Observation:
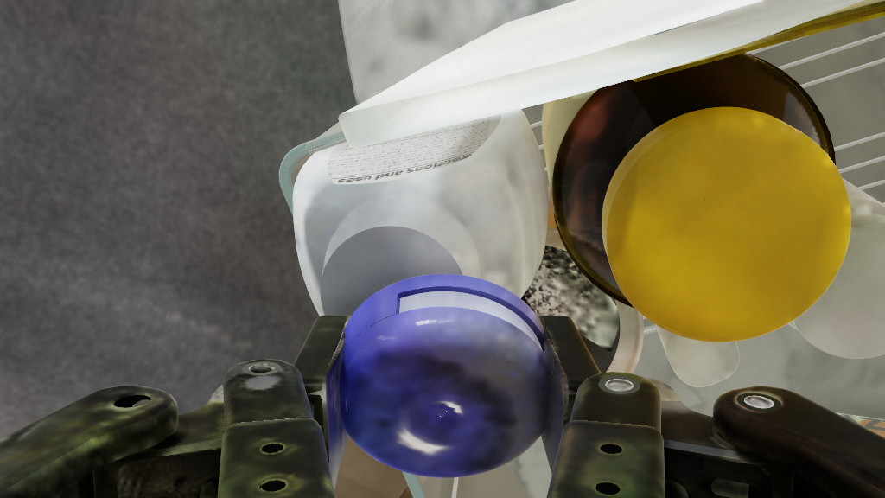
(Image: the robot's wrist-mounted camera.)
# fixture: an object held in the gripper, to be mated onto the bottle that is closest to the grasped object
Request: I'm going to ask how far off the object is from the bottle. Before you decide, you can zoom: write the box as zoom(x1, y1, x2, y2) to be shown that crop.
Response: zoom(210, 8, 700, 498)
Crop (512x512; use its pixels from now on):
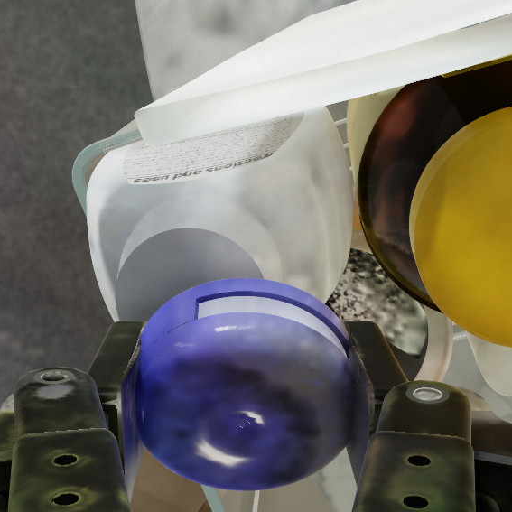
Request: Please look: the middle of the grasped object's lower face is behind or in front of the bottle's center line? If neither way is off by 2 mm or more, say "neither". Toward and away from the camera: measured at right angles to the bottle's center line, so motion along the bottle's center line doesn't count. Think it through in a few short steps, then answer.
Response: Leading end at (245, 362), bottle at (191, 301)
Gap along the axis ≈ 11.9 mm
Pushed straight on, it lands at (250, 336)
Its miss has a component of 17.2 px away from the viewer
Scale that way ≈ 4.65 px/mm
Offset = 17.2 / 4.65 = 3.7 mm
=> Behind
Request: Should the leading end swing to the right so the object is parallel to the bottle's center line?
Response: Yes
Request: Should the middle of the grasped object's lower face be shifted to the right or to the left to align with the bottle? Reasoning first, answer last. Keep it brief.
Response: Leading end at (245, 362), bottle at (191, 301)
Gap along the axis ≈ 11.9 mm
Pushed straight on, it lands at (250, 336)
Its miss has a component of 66.3 px to the right
Scale that way ≈ 5.07 px/mm
Offset = 66.3 / 5.07 = 13.1 mm
=> Left
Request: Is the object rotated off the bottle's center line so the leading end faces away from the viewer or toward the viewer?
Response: Toward
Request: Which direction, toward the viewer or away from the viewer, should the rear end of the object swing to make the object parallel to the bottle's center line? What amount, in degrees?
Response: Toward, 15°
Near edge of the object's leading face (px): (275, 280)
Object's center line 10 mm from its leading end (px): (244, 401)
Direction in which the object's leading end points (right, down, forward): [0.01, -0.58, 0.81]
